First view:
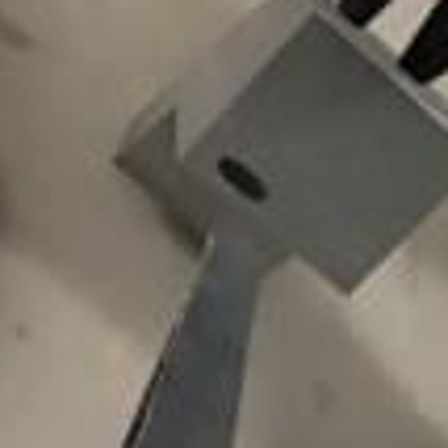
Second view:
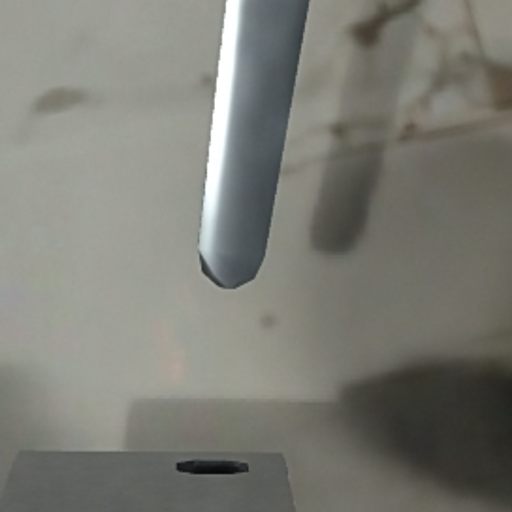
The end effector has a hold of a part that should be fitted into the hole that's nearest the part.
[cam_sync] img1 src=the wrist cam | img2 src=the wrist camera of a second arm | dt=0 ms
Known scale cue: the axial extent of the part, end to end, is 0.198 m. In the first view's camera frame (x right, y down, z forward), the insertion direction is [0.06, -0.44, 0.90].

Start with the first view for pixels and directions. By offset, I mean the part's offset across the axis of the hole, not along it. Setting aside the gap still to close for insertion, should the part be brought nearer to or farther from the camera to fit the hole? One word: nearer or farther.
farther
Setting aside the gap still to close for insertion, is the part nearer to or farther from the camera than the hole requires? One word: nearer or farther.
nearer
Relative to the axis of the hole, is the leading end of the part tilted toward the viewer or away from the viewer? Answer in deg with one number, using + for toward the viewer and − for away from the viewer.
-2
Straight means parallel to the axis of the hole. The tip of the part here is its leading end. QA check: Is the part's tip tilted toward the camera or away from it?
The tip is tilted 2° away from the camera.
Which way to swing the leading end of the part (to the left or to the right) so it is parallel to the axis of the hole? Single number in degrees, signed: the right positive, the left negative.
-9
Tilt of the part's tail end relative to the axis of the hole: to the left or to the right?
left
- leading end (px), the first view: (238, 242)
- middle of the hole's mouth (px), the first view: (243, 179)
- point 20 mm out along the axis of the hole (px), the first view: (248, 218)
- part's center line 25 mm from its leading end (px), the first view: (222, 301)
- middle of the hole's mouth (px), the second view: (212, 467)
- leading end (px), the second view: (226, 286)
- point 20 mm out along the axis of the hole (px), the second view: (212, 359)
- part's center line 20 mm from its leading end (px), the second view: (243, 167)
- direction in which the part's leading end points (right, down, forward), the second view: [-0.13, 0.98, 0.13]
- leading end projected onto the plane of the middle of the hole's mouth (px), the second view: (224, 463)
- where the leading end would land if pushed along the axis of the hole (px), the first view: (231, 177)
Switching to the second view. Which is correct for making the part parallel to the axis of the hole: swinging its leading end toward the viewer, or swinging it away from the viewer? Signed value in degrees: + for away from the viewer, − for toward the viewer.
6
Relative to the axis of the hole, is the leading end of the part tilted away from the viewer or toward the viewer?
toward
